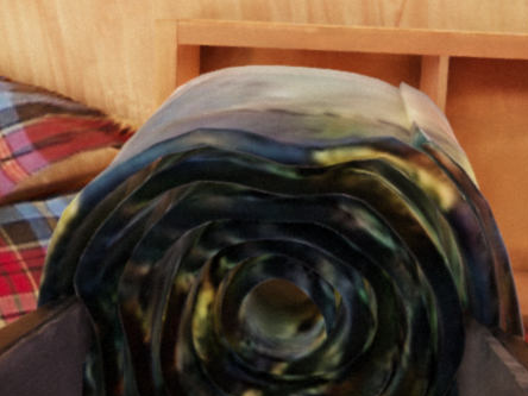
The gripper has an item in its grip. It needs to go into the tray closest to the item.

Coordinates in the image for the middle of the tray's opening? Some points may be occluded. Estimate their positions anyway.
[302, 179]

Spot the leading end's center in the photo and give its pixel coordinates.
[299, 222]

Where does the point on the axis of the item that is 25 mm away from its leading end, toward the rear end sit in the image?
[292, 267]

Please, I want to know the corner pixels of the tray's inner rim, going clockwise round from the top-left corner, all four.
[176, 42], [441, 54], [423, 310], [171, 298]

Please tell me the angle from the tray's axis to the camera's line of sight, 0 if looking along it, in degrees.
12 deg

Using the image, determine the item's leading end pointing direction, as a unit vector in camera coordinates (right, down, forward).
[0.05, -0.28, 0.96]

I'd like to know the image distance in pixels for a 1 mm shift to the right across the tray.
3.2

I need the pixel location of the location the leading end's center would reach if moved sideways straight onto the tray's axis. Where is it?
[297, 223]

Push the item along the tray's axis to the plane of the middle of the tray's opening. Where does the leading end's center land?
[304, 178]

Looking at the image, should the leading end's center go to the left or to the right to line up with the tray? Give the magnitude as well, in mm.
0 mm

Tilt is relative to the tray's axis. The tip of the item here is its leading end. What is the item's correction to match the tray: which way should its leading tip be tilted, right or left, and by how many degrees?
Left, 2 degrees

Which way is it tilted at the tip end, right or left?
right

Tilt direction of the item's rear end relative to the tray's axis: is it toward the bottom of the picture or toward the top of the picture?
down
